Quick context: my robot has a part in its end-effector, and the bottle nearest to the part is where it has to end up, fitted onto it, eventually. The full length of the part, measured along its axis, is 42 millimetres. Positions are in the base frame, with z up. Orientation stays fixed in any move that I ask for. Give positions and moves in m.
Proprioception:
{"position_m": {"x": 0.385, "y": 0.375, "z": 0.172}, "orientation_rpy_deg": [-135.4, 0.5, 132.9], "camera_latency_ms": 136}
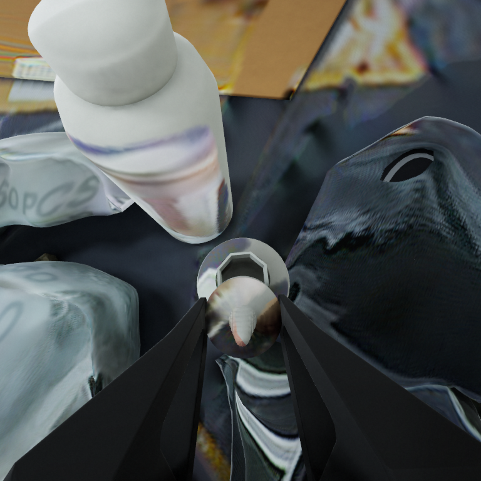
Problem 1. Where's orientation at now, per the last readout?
[-135.4, 0.5, 132.9]
